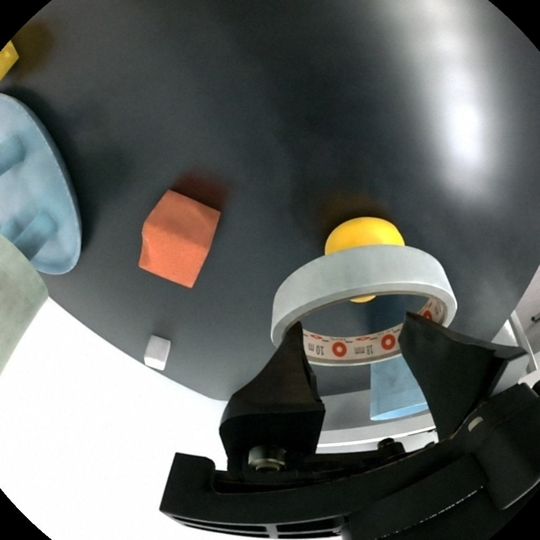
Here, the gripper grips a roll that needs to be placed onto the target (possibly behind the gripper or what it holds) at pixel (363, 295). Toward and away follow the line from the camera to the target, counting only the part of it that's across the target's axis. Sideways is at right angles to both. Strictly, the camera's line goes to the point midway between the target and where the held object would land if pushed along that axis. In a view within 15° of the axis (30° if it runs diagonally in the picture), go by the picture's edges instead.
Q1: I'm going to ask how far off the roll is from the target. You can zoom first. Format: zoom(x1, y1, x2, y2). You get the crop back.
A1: zoom(240, 160, 540, 460)
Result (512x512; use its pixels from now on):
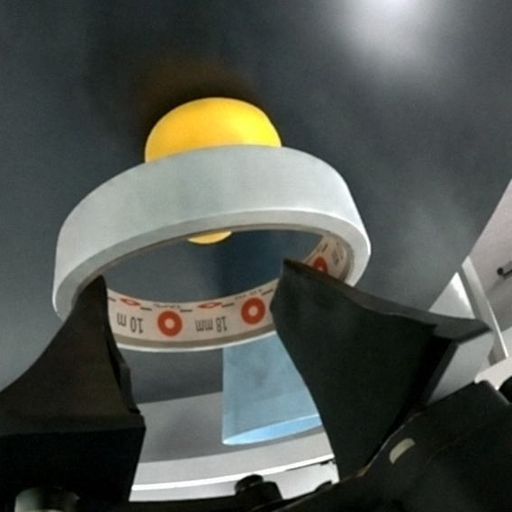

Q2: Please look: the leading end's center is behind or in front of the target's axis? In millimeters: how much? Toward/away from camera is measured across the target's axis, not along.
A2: 2.4 mm behind

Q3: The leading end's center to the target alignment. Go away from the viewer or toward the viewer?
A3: toward

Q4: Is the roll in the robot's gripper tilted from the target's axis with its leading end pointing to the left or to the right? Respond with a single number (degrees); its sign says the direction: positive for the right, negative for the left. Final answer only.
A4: 2.6

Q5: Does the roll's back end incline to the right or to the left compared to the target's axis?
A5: left

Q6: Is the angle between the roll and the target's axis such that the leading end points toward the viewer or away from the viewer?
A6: toward

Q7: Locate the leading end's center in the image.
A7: [207, 249]

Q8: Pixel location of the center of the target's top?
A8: [210, 232]

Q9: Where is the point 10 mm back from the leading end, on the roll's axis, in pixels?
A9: [212, 280]

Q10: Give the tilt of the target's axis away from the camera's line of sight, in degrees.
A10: 54.9

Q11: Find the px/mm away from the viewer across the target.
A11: 1.9

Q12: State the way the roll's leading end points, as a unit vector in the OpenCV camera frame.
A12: [0.07, -0.77, 0.63]

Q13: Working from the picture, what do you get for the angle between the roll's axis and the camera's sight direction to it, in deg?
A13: 60.5

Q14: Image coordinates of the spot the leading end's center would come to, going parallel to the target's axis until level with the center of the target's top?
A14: [204, 238]
